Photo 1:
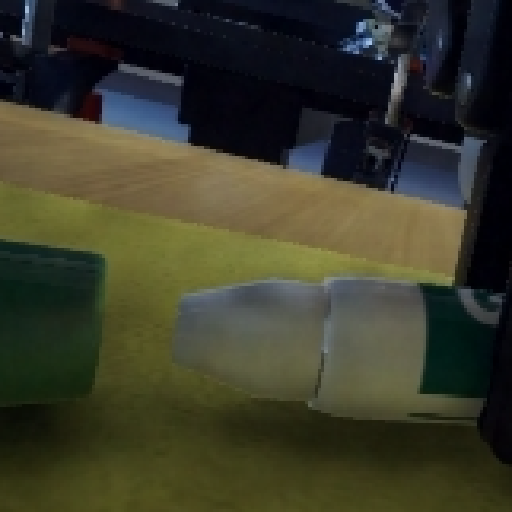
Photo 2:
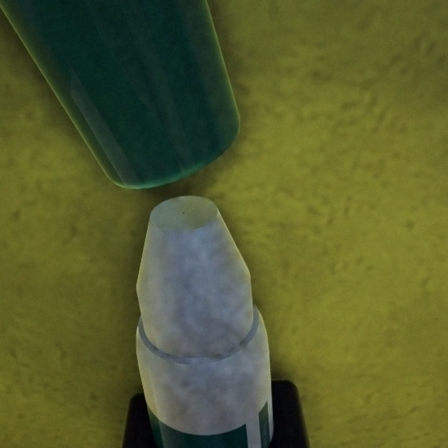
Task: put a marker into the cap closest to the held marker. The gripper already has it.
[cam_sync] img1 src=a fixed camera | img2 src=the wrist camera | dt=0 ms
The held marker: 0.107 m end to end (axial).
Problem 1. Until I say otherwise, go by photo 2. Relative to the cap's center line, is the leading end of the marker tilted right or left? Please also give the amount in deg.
15° right
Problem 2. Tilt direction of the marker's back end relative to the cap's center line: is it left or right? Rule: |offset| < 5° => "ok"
left
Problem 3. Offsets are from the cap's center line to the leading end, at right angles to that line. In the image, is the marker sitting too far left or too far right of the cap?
Left
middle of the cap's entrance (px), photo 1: [96, 325]
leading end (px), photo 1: [177, 328]
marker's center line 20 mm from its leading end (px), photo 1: [346, 344]
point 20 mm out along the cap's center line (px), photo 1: [271, 329]
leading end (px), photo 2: [183, 212]
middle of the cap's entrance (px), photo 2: [173, 147]
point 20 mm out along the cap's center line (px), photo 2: [231, 278]
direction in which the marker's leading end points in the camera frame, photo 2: [-0.14, -0.87, -0.48]
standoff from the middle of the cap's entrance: 8.2 mm
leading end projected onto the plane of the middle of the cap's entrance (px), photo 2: [156, 155]
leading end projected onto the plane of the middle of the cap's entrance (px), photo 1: [98, 326]
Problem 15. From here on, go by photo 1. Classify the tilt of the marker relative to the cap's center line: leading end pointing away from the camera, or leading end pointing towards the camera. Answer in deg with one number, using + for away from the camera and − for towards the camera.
14
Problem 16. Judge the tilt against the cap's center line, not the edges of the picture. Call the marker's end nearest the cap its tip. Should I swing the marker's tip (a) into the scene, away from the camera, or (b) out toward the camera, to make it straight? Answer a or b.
b
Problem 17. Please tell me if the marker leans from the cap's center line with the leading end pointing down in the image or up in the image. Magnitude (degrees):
4° up
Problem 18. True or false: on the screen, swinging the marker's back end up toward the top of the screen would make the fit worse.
False
